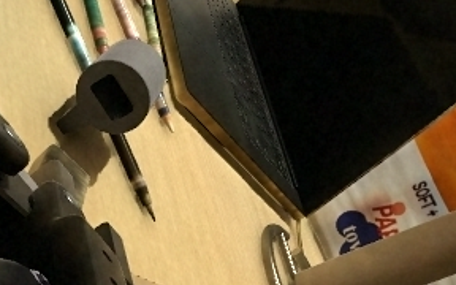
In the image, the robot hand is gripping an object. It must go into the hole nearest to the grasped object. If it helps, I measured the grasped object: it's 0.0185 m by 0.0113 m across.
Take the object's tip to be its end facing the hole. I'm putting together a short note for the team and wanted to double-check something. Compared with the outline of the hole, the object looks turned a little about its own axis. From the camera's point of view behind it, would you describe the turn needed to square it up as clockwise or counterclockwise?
Clockwise
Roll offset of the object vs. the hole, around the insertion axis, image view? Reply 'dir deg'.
ccw 11
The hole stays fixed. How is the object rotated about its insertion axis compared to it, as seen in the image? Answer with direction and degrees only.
counterclockwise 11 degrees
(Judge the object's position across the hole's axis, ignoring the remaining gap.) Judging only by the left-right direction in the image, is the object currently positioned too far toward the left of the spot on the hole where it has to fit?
No
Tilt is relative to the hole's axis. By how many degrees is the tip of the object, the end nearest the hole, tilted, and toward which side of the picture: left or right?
10° to the left
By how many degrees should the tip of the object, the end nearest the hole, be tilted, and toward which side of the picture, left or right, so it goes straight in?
10° to the right
